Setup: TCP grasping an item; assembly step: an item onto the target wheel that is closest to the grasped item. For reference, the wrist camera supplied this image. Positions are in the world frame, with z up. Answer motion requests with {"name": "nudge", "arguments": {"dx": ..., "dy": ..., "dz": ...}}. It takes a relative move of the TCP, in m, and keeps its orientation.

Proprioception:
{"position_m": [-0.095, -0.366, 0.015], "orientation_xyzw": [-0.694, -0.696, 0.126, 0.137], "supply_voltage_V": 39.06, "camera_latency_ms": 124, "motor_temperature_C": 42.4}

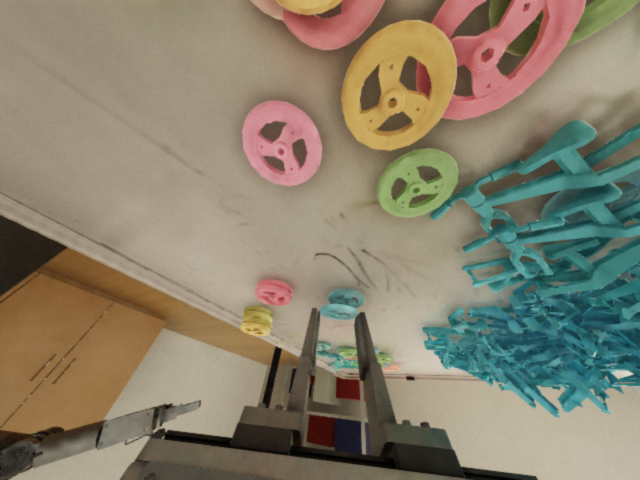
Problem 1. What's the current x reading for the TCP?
-0.095 m

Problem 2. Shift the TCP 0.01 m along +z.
{"name": "nudge", "arguments": {"dx": 0.000, "dy": 0.000, "dz": 0.010}}

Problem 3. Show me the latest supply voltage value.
39.06 V
